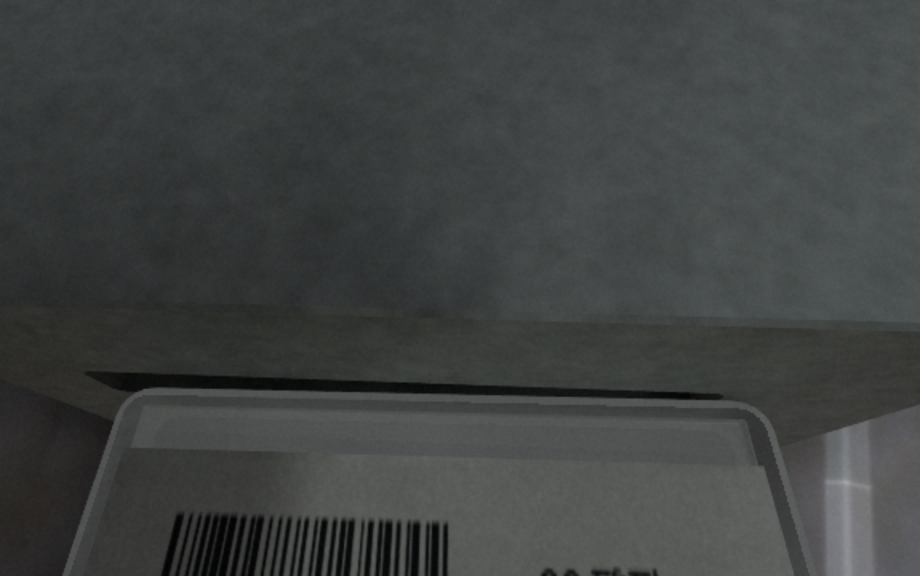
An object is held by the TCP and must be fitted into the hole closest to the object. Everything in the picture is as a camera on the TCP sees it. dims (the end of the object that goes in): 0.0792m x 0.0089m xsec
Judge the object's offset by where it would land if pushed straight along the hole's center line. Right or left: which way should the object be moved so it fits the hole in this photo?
left
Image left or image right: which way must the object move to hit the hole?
Image left
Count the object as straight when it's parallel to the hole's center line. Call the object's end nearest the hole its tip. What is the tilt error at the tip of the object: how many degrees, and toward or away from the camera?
5° away from the camera
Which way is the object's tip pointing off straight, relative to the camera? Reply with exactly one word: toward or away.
away
